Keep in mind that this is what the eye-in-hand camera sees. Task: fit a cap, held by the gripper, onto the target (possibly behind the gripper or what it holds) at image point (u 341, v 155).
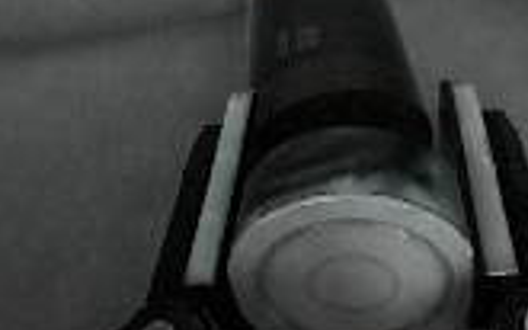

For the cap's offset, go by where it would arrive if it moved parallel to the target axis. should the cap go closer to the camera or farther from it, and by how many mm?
farther from the camera, 4.3 mm

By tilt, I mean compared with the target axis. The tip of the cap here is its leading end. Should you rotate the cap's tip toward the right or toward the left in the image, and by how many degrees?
Toward the left, 9°

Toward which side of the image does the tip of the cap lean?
Right

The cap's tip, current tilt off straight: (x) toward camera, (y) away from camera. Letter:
y
